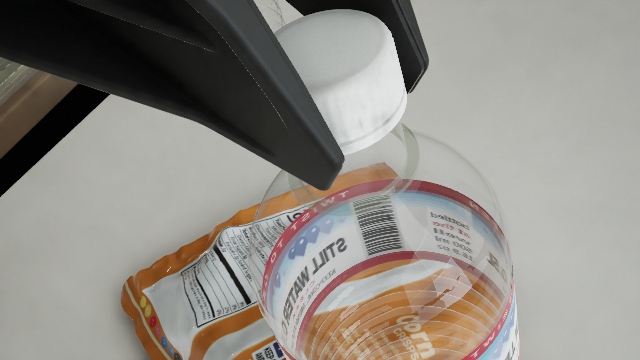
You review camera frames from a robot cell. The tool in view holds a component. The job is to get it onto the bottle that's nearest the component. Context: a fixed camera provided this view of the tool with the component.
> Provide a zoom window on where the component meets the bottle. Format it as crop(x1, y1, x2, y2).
crop(300, 30, 550, 280)
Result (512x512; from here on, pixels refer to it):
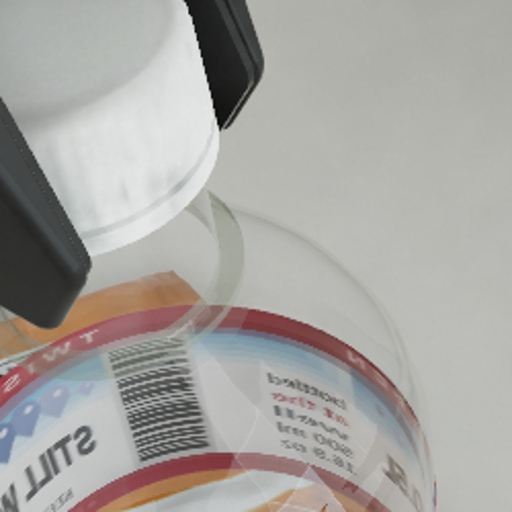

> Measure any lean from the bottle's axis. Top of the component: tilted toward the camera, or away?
Away

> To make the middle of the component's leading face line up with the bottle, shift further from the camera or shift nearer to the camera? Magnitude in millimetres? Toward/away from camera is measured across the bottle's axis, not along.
Further, 0.5 mm

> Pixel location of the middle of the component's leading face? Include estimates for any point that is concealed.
(77, 158)

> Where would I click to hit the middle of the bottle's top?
(105, 264)

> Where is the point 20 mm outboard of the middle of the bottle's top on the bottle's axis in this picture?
(64, 124)

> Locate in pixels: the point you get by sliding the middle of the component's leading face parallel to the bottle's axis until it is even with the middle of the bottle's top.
(109, 266)

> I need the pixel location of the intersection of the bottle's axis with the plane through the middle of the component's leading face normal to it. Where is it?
(73, 156)
